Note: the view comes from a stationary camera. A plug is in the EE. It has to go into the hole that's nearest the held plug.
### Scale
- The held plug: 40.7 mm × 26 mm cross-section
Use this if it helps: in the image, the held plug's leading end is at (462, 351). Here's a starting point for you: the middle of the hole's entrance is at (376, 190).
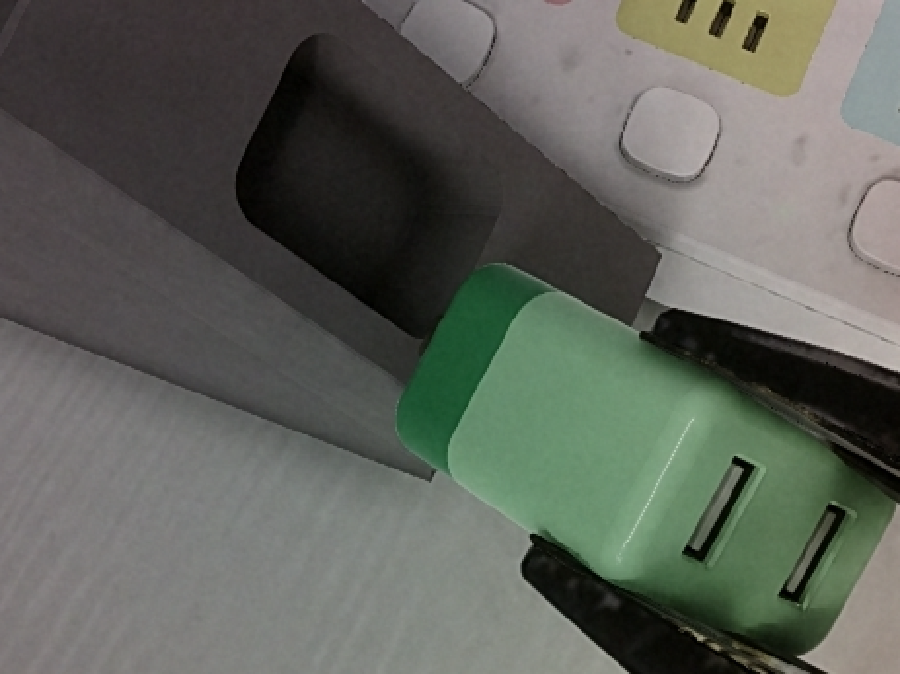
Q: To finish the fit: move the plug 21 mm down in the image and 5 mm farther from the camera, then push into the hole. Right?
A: No. That move goes the wrong way. Tilt the plug's rear end 15 degrees up in the image and 3 degrees farther from the camera, pivoting on its leading end. Twist it 8 degrees clockwise, as seen from its rear end. Shift the plug 21 mm up in the image and 5 mm farther from the camera. Then guide it straight in.
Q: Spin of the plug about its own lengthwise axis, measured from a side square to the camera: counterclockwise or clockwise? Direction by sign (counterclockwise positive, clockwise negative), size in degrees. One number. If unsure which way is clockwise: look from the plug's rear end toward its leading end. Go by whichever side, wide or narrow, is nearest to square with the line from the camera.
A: 3
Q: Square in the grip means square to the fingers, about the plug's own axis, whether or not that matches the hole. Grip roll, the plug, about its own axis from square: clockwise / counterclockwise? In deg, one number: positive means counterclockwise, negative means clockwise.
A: 2
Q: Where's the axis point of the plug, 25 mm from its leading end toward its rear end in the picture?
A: (574, 417)
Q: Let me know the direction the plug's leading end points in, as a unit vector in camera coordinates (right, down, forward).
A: [-0.57, -0.38, 0.73]
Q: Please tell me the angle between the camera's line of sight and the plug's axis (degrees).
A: 41
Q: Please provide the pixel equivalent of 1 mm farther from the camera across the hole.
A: 5.5
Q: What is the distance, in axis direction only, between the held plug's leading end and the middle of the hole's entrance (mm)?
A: 28
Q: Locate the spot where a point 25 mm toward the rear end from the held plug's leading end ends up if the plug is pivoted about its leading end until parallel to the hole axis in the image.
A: (591, 366)
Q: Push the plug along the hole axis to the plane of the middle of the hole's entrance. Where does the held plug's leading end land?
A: (337, 336)
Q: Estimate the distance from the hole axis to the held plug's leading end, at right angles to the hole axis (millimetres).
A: 22
